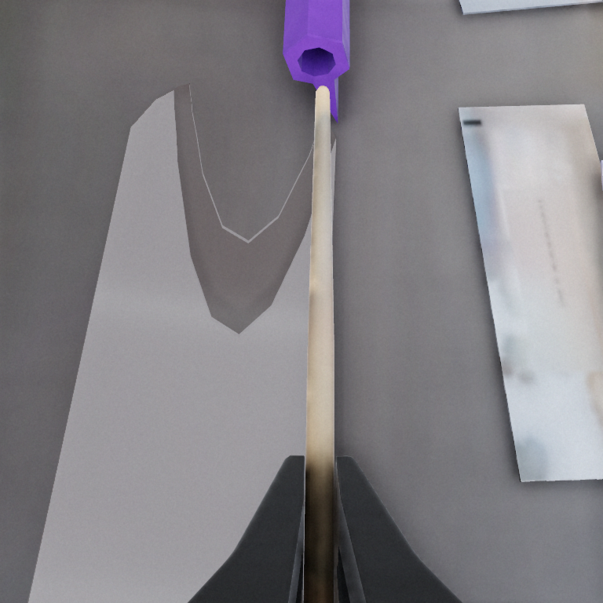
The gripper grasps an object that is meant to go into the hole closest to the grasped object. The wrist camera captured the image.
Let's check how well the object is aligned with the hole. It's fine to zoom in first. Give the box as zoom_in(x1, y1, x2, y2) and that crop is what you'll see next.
zoom_in(270, 30, 430, 190)
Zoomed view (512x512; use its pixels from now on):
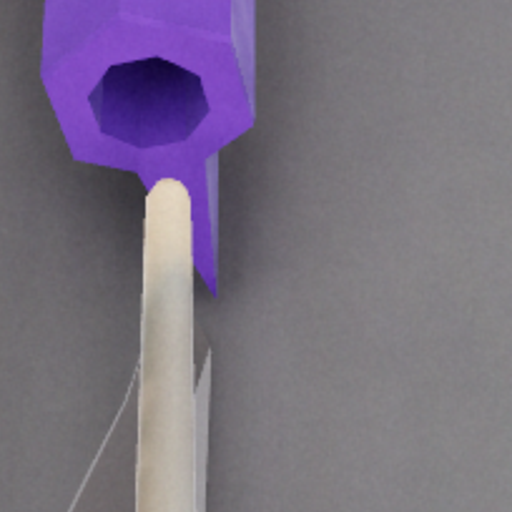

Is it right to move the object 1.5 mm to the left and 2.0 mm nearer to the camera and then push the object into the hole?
Not yet. Tilt the object's back end 3 deg nearer to the camera, pivoting on its leading end. Then make that move, and slide it straight in.
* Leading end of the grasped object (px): (168, 187)
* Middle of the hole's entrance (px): (148, 103)
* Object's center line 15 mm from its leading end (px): (167, 365)
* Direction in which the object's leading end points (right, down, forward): [0.02, -0.94, 0.35]

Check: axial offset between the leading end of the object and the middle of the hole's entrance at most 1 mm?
No
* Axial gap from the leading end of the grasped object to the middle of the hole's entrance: 5.9 mm
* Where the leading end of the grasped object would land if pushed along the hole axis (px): (169, 124)
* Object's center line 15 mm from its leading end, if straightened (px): (164, 359)
